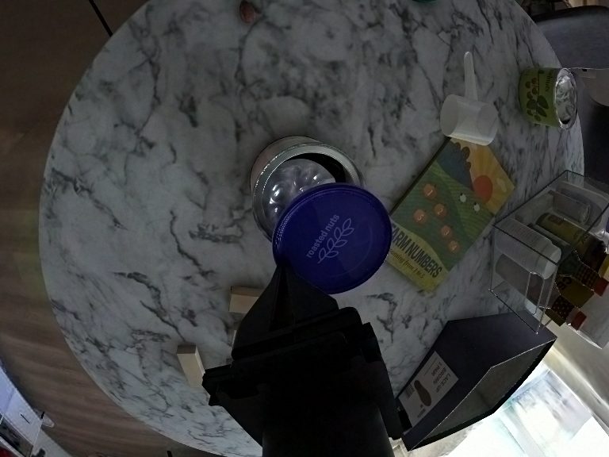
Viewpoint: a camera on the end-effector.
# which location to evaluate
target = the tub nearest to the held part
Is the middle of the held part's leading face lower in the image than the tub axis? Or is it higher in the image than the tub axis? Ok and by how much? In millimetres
Lower, 26.4 mm

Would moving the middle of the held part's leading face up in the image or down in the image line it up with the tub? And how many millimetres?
Up, 26.4 mm

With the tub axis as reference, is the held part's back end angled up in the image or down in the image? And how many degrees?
0°

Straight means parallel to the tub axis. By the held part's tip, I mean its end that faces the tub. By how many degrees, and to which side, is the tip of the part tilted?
5° to the right

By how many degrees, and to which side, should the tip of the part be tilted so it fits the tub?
5° to the left
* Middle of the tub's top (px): [311, 201]
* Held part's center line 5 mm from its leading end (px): [334, 244]
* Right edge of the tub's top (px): [366, 198]
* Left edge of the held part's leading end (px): [271, 245]
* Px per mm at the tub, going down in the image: 1.3
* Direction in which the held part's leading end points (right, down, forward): [-0.13, -0.41, 0.90]
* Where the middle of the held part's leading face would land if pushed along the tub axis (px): [327, 233]
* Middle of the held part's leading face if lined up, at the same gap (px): [316, 208]
